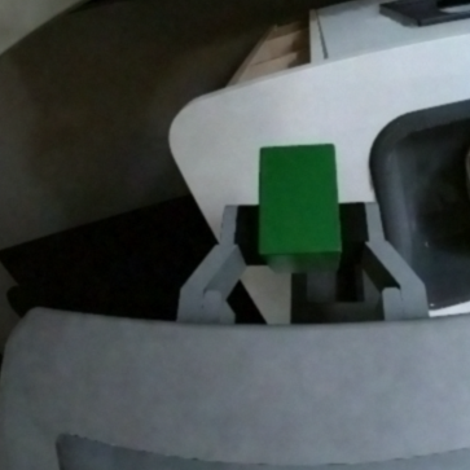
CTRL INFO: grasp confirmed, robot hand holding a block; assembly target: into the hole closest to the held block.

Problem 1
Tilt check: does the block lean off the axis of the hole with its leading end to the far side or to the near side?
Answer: Far side
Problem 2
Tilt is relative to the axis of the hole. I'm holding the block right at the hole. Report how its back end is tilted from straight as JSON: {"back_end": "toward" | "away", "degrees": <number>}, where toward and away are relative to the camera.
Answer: {"back_end": "toward", "degrees": 16}
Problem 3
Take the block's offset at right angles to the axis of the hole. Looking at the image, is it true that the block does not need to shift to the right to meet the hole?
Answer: No
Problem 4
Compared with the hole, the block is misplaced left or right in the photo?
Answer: Left
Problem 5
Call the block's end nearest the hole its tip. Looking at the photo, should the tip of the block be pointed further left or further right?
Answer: It should be pointed further left.
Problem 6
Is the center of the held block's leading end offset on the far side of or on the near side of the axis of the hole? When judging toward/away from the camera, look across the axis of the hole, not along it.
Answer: Near side
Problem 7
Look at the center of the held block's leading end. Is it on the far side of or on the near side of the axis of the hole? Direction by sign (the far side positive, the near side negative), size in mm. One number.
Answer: -3.8
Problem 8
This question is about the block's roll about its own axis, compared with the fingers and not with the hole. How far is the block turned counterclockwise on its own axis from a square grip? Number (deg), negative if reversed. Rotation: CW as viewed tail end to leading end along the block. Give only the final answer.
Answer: 1
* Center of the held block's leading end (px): [304, 227]
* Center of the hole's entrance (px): [334, 265]
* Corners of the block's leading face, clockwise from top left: [273, 187], [333, 184], [338, 271], [273, 274]
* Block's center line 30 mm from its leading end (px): [299, 203]
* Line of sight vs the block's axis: 17°
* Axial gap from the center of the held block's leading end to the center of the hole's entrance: 38.2 mm
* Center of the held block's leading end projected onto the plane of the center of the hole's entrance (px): [302, 268]
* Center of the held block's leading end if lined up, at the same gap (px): [343, 225]
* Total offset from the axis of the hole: 16.4 mm
